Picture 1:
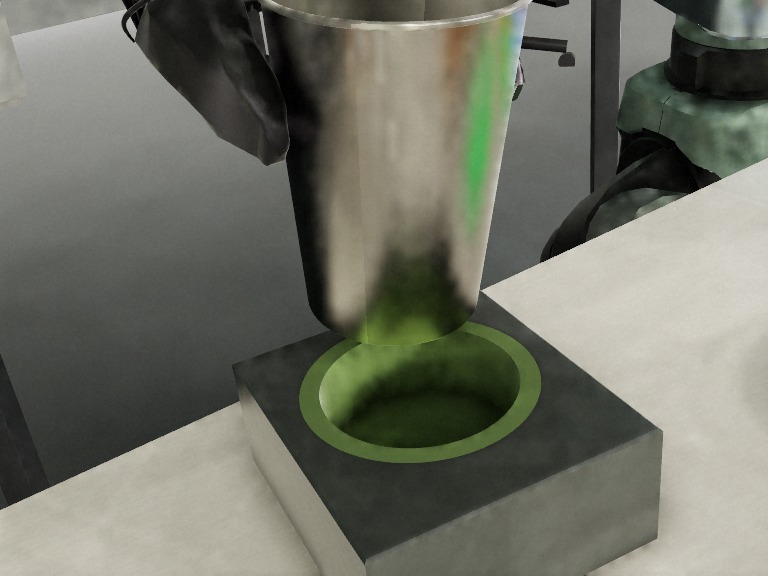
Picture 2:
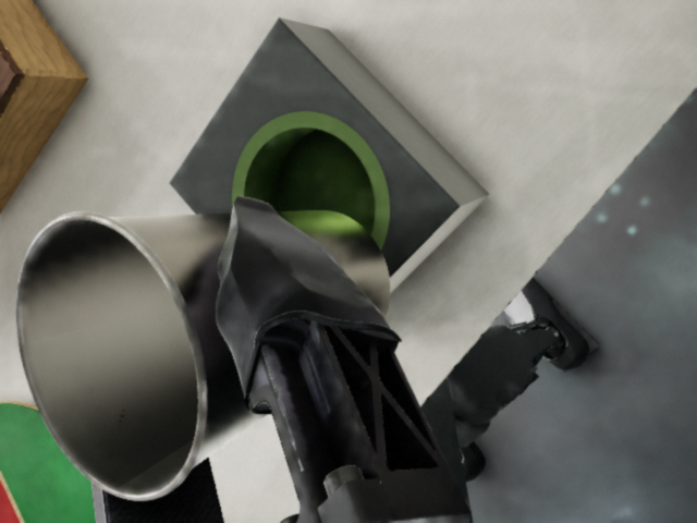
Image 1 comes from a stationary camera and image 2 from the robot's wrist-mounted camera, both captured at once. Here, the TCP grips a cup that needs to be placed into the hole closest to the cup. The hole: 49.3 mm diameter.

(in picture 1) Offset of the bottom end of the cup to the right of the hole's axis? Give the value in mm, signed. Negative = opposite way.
-4

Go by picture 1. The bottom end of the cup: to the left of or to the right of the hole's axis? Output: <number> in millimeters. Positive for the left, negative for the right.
4

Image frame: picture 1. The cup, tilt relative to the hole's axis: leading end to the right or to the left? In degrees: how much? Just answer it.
left, 5.9°

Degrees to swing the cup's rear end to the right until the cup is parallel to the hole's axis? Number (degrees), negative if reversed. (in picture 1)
-5.9

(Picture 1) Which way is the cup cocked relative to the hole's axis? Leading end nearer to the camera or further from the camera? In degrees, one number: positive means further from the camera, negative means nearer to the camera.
3.4

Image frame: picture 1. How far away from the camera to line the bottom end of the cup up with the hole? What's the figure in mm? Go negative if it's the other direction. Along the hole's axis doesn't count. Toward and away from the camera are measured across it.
-25

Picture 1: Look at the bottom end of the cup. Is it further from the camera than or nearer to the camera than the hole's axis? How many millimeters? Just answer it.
further, 25 mm

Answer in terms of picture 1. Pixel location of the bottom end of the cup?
(392, 298)

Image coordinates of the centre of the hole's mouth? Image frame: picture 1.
(418, 382)

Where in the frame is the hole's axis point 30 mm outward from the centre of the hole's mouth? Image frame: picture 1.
(407, 276)

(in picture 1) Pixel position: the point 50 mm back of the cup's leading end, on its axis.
(393, 120)

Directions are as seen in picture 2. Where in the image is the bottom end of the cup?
(330, 281)

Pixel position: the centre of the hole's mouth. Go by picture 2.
(306, 204)

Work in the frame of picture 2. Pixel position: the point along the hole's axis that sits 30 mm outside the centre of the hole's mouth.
(252, 217)

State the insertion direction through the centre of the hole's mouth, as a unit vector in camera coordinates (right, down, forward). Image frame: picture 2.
[0.45, -0.20, 0.87]

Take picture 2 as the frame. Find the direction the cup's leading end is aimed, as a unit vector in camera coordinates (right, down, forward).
[0.56, -0.17, 0.81]

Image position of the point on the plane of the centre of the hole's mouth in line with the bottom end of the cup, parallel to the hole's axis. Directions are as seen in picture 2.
(344, 274)

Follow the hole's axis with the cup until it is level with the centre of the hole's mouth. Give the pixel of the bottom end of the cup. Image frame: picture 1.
(396, 329)

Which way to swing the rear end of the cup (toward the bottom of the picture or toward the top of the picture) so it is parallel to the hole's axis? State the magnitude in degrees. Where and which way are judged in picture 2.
down, 3.2°

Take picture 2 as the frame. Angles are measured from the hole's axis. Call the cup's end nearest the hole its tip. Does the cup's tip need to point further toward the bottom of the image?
No
